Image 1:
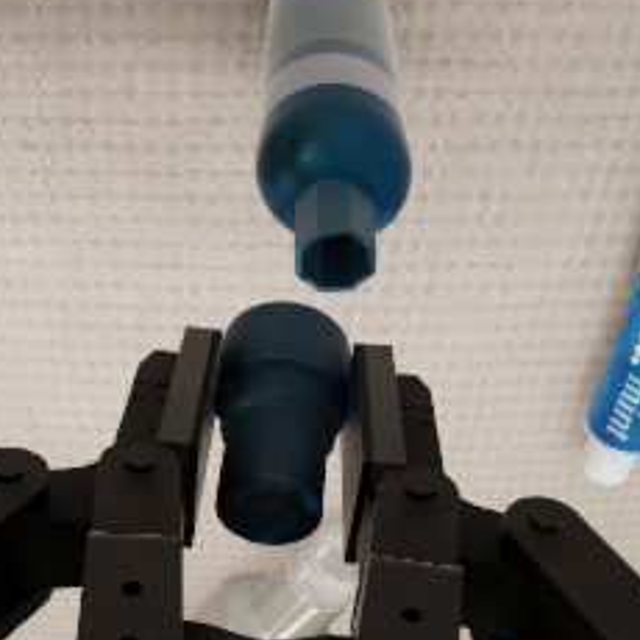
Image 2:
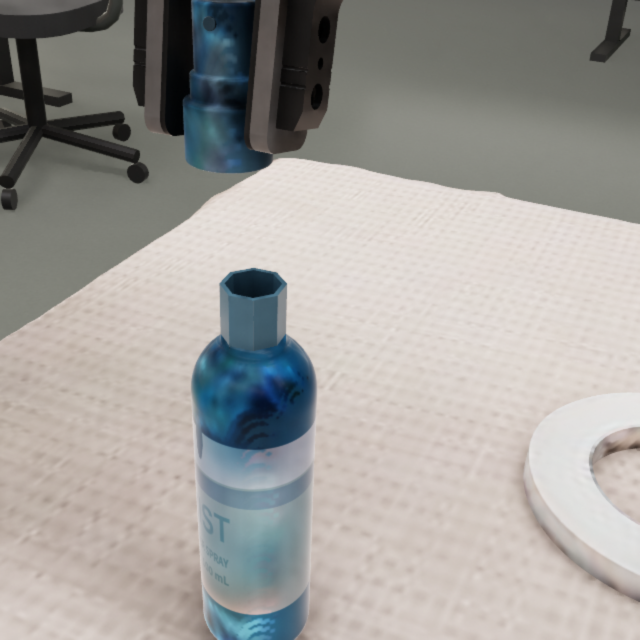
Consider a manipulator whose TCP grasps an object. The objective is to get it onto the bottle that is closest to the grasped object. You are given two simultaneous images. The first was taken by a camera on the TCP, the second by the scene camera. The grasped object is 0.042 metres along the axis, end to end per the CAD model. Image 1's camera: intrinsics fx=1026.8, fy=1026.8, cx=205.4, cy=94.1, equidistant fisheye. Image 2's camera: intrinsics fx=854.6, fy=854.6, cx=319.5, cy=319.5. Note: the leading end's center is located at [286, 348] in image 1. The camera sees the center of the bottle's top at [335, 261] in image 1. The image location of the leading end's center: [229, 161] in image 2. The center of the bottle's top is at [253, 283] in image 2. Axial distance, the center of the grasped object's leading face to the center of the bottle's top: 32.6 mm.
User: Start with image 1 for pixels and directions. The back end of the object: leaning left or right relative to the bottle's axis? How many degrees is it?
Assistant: 1 degree left
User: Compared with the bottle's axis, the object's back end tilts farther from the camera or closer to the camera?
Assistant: Closer
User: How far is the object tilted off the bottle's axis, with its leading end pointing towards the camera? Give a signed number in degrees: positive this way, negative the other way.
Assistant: -3
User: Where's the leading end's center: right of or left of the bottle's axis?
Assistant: Left
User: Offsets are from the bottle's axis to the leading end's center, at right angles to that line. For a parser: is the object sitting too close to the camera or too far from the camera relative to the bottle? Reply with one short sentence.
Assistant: It is too close to the camera.
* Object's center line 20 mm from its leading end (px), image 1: [281, 423]
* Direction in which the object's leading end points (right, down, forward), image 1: [0.11, -0.46, 0.88]
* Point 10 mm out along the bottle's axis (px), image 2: [253, 251]
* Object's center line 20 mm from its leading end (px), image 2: [228, 86]
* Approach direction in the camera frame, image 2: [-0.03, 0.86, 0.51]
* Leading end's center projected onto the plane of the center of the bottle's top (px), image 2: [231, 267]
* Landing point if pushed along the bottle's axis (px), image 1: [290, 241]
